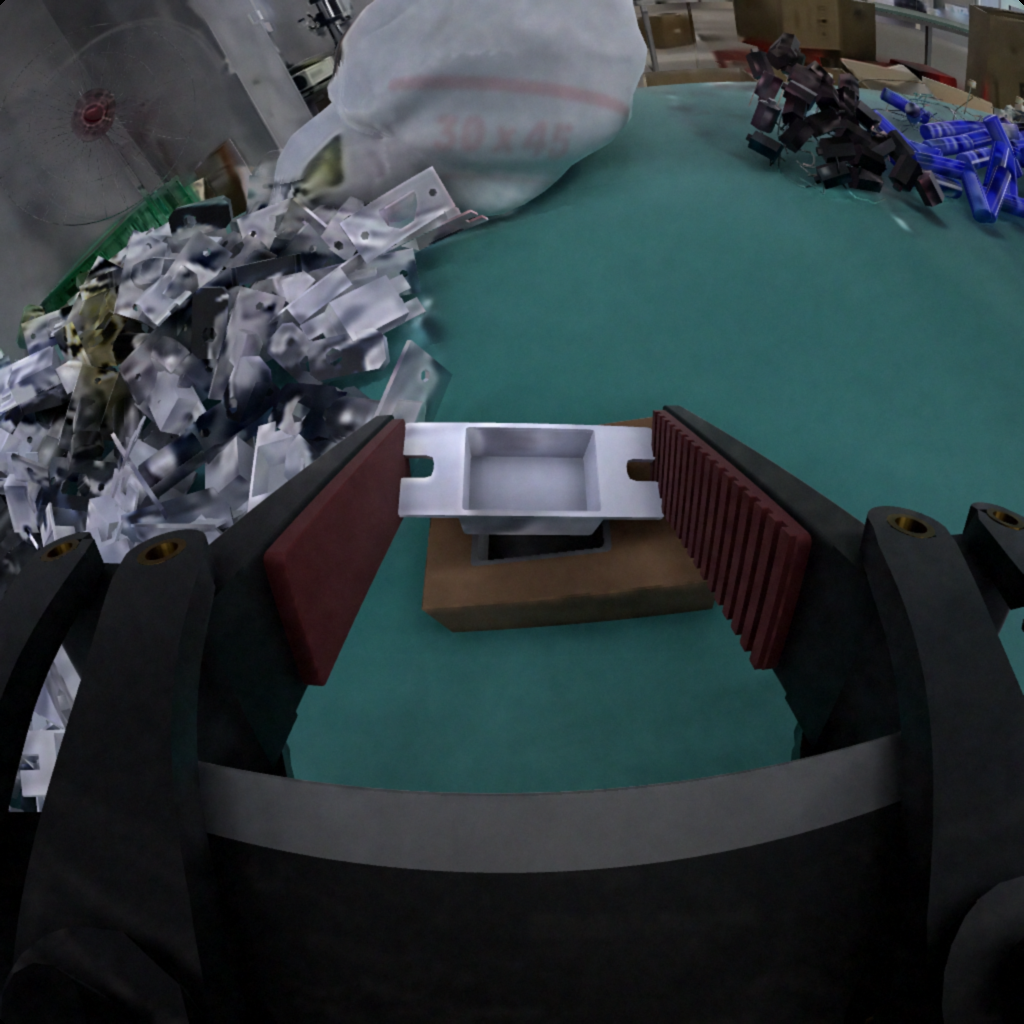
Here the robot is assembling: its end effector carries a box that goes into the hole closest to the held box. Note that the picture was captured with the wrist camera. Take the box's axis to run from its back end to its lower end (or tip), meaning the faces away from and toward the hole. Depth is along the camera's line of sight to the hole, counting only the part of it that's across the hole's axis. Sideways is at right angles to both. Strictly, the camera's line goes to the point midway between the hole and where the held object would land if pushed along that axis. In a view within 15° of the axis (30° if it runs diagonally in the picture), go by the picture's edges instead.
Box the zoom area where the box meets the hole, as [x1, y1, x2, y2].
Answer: [380, 410, 630, 660]
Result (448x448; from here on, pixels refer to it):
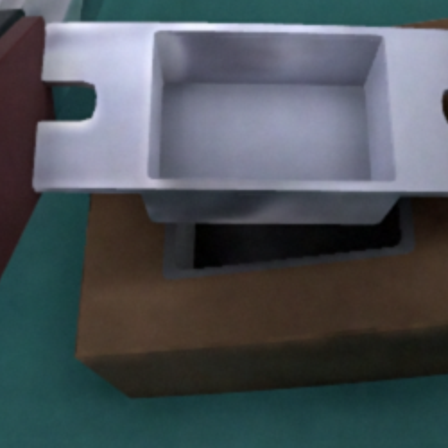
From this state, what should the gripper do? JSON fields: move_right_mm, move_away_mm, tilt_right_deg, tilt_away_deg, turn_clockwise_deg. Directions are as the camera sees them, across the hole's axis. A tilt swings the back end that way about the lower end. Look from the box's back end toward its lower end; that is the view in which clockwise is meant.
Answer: {"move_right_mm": 0.3, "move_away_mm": 0.3, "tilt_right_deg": -14, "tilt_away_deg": 13, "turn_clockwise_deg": 0}
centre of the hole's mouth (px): [284, 185]
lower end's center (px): [264, 151]
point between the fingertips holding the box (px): [268, 72]
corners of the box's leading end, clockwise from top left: [154, 80], [371, 84], [381, 226], [148, 224]
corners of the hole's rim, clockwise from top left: [181, 133], [389, 103], [401, 245], [174, 271]
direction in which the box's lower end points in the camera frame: [-0.03, 0.39, 0.92]
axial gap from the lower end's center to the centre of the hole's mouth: 0.0111 m
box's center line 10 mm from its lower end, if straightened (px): [246, 112]
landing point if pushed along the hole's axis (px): [282, 188]
